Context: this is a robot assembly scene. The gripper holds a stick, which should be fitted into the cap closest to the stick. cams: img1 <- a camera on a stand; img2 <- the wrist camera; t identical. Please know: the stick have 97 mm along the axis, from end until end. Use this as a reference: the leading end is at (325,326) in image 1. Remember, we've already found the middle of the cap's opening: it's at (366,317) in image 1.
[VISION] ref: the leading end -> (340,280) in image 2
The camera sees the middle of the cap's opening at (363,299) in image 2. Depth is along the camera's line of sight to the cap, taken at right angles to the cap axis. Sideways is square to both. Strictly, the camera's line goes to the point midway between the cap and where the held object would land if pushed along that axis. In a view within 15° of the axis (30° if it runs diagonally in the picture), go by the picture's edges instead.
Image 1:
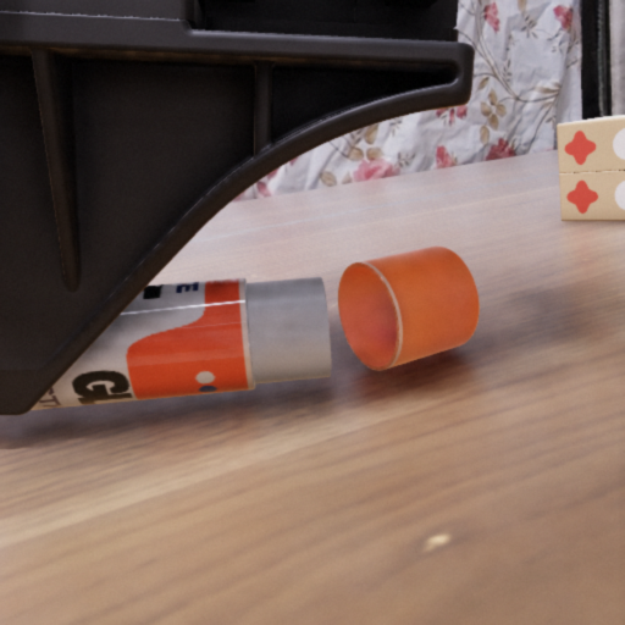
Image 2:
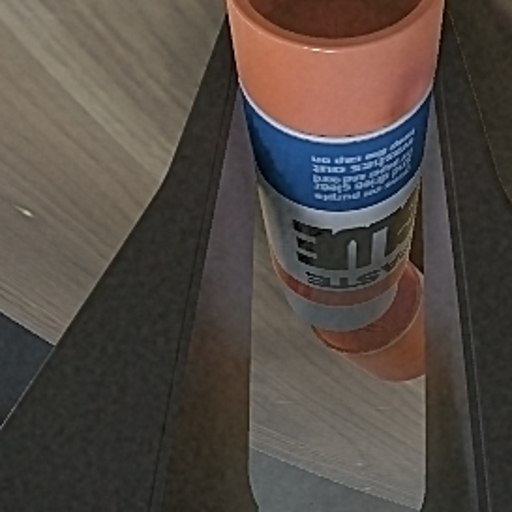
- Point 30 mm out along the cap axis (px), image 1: (256,345)
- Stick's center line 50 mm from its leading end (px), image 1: (114,345)
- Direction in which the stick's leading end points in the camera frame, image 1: [0.99, -0.09, 0.06]
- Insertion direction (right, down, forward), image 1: [0.87, -0.22, 0.45]
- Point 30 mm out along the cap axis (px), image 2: (301,243)
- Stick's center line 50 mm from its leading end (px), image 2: (338,166)
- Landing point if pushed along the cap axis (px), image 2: (362,300)
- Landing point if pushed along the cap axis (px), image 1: (366,315)

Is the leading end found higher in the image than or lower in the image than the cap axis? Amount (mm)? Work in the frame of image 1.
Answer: Higher, 0.3 mm

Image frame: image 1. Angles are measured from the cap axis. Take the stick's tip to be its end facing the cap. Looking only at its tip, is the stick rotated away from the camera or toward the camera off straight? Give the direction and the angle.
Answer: Toward the camera, 23.0°

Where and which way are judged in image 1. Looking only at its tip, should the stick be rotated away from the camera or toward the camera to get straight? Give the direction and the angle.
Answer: Away from the camera, 23.0°

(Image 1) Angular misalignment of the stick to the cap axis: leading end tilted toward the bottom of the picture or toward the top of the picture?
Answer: Down

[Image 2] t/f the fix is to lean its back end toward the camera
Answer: false

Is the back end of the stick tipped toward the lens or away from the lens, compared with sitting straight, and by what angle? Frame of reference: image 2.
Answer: Toward the lens, 19.4°
